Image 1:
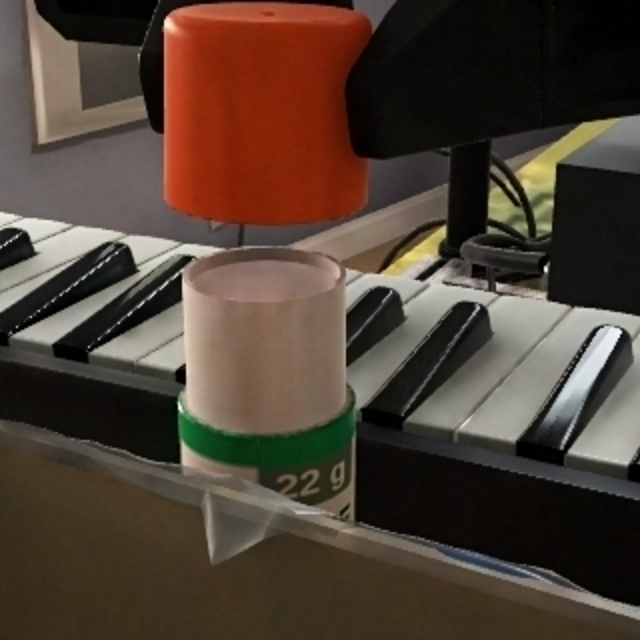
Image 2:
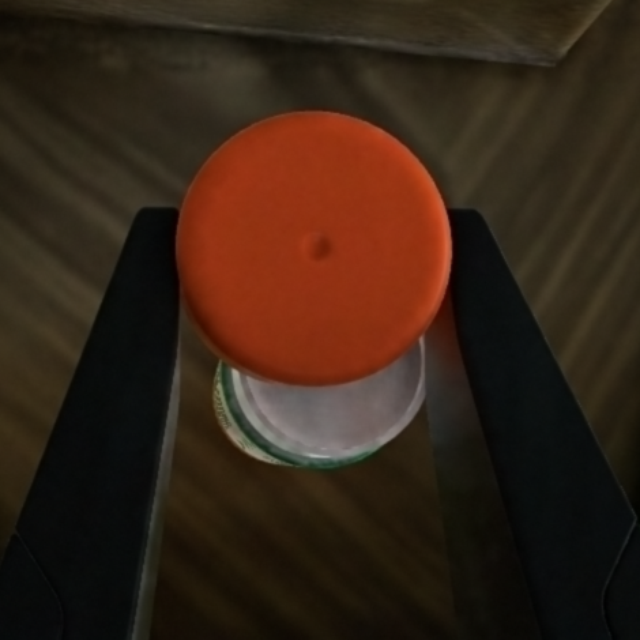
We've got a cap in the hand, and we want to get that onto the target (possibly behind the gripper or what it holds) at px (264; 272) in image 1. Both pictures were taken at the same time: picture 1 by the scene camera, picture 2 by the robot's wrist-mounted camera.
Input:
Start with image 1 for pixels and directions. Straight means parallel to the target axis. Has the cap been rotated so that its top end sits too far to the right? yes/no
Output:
yes
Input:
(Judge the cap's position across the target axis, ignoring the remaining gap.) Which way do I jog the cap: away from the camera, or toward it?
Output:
away
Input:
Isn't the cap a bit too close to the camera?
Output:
Yes
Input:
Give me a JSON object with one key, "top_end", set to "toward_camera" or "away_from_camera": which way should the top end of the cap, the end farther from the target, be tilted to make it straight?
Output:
{"top_end": "toward_camera"}
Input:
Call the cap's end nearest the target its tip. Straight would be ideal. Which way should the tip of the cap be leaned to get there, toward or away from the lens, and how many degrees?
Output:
Away from the lens, 3°
